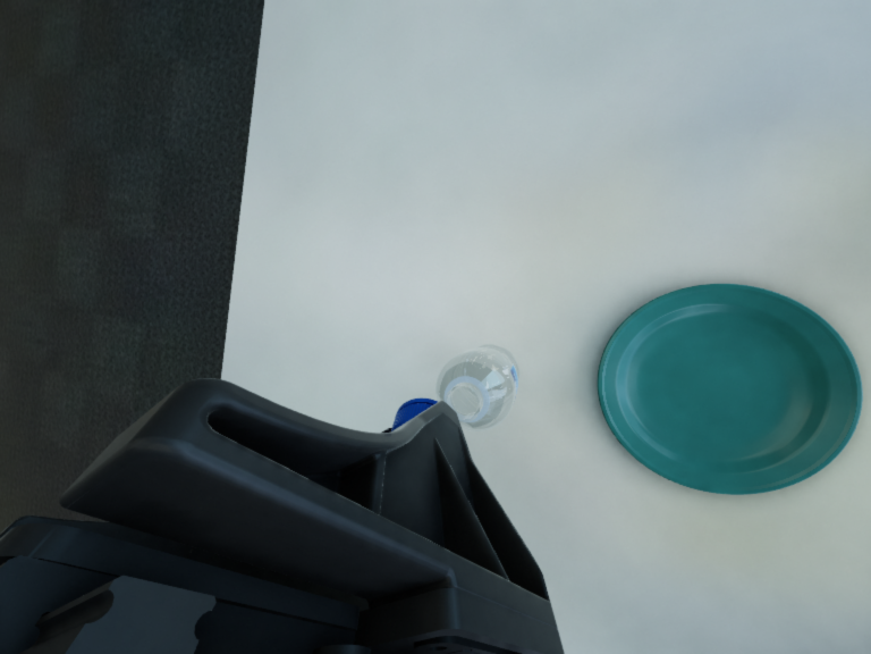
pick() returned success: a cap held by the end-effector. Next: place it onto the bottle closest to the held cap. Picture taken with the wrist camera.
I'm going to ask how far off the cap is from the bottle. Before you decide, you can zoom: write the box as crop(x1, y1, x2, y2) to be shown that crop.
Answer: crop(380, 370, 510, 500)
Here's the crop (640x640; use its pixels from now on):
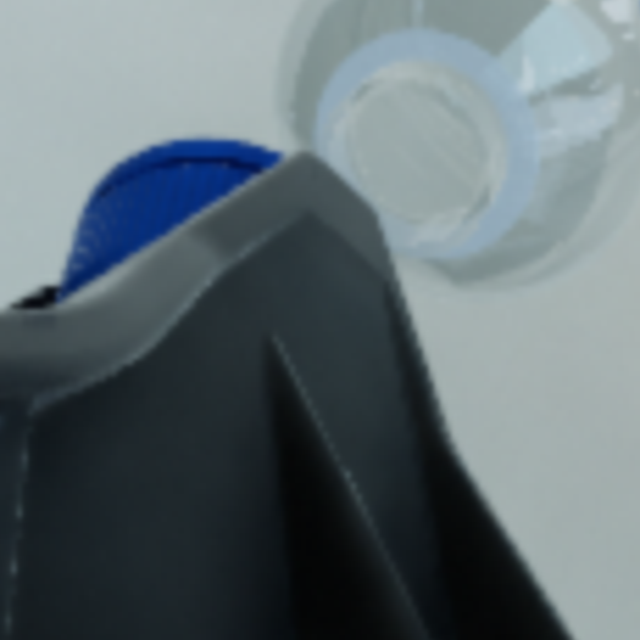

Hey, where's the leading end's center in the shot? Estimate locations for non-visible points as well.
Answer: (222, 254)

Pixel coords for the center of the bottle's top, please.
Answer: (402, 169)

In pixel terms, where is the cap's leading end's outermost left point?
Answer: (80, 258)

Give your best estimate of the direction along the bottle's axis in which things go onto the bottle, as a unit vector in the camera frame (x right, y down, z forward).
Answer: [0.32, -0.02, 0.95]

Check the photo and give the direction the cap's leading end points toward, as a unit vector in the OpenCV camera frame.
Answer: [0.11, -0.43, 0.90]

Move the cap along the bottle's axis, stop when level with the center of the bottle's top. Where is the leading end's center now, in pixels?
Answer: (348, 139)

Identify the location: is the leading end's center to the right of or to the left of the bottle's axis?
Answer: left

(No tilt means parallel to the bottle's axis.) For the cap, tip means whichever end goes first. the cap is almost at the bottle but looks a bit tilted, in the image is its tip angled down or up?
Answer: its tip is angled up.

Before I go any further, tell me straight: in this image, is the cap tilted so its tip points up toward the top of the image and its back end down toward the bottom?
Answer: Yes

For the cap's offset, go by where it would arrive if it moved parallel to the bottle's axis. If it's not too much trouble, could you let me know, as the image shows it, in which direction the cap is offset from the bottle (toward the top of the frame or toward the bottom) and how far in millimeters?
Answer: Toward the top of the frame, 3.4 mm

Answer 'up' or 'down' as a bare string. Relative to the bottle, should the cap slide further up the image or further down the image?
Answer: down
